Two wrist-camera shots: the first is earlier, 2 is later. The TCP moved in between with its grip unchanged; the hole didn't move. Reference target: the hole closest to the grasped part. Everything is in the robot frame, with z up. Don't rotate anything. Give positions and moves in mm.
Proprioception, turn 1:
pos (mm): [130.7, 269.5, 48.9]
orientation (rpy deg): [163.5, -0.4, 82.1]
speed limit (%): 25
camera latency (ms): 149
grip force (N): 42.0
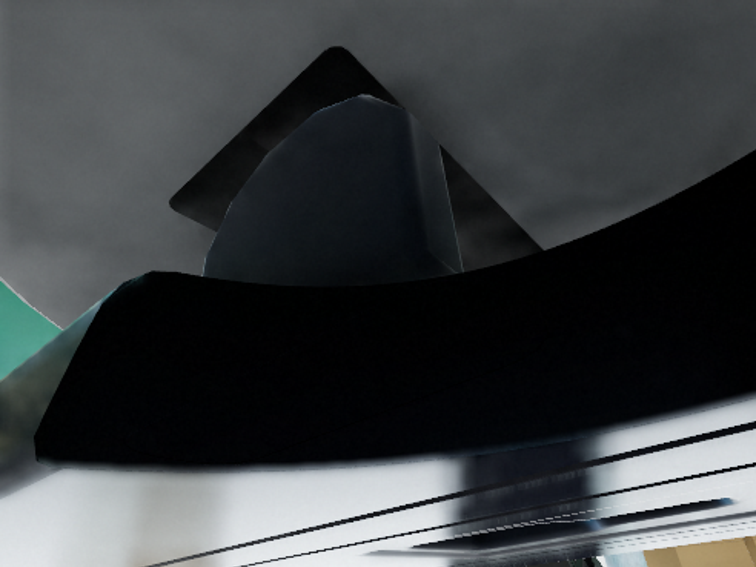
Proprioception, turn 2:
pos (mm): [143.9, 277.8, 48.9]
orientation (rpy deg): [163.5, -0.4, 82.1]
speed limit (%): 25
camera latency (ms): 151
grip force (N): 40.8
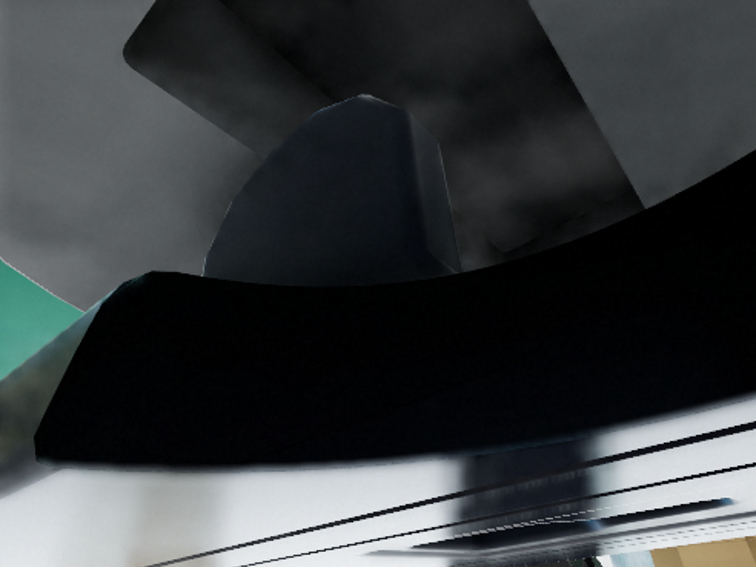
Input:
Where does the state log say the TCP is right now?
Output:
[143.9, 277.8, 48.9]
